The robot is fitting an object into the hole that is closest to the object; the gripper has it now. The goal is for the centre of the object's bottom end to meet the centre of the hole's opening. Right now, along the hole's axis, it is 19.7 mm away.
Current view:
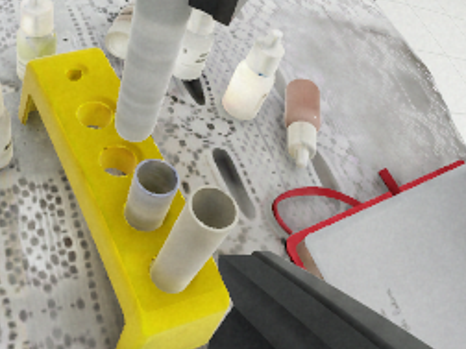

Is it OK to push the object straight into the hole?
No. Tilt the object's tail end 4° further from the camera, pivoting on its bottom. Move the object 2.7 mm to the left and 1.9 mm nearer to the camera. Then slide it straight in.

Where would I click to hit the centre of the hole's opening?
(118, 160)

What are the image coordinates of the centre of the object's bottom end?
(132, 130)

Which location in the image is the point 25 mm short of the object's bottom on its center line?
(142, 91)

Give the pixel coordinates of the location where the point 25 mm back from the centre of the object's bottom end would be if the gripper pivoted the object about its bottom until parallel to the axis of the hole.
(143, 88)

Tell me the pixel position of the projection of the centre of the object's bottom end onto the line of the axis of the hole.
(125, 132)
